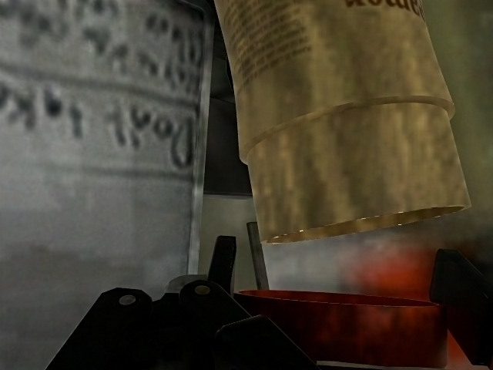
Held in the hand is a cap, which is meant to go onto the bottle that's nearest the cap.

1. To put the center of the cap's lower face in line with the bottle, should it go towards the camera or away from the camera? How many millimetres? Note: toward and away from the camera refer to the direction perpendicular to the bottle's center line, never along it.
Unclear from this view: probably between 20.0 mm towards and 1.0 mm towards. I'd look again from closer, or from another side.
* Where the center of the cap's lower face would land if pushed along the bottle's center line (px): x=322, y=236
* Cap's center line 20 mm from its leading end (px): x=333, y=354
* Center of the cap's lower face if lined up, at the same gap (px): x=373, y=294
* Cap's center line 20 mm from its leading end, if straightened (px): x=345, y=354
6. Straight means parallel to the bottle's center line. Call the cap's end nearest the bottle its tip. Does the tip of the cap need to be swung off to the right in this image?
No.
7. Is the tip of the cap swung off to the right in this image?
Yes.
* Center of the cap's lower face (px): x=334, y=296
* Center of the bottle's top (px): x=359, y=227
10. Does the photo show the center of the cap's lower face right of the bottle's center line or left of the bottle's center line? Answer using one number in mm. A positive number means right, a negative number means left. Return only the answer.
-13.2
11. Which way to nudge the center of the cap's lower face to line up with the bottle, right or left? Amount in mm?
Right, 13.2 mm
